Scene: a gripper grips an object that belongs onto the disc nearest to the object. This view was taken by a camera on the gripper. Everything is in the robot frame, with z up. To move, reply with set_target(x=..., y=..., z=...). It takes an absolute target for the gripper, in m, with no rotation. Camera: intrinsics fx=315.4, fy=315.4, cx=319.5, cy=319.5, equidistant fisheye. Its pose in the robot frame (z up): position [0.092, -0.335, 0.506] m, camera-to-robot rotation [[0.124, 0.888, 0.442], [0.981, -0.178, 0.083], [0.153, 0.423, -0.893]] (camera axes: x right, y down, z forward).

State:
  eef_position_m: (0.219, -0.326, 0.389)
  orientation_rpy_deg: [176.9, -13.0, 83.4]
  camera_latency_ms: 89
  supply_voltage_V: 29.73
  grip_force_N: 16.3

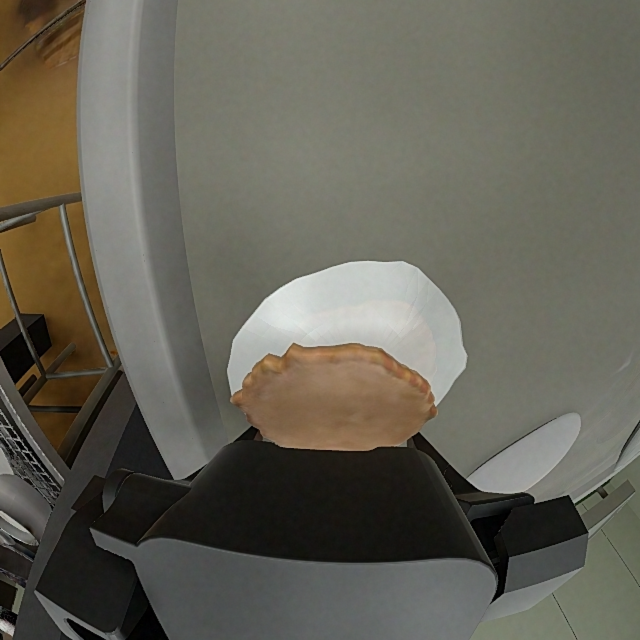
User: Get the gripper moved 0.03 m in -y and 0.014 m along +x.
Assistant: set_target(x=0.233, y=-0.356, z=0.389)
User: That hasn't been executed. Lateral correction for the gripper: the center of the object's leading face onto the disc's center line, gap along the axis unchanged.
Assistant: set_target(x=0.223, y=-0.309, z=0.389)
